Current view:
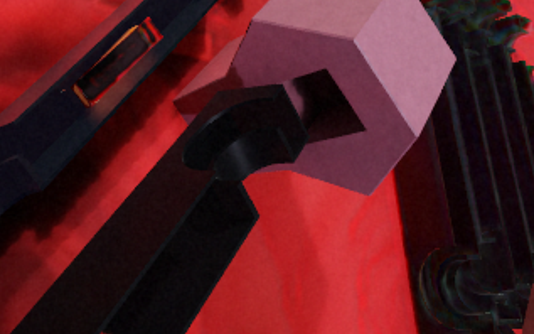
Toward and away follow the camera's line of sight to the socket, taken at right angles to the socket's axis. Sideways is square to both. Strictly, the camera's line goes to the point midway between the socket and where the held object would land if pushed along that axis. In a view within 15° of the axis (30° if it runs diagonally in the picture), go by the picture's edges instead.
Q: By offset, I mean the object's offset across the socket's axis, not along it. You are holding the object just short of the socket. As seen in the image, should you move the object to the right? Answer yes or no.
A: Yes
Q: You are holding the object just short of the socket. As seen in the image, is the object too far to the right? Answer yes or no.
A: No
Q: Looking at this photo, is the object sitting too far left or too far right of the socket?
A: It's sitting too far left.
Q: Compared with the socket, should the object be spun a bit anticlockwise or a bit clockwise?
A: anticlockwise
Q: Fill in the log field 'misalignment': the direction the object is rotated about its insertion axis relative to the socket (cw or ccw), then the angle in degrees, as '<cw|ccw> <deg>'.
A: cw 9
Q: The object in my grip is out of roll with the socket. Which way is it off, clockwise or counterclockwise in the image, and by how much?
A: Clockwise, by 9°.
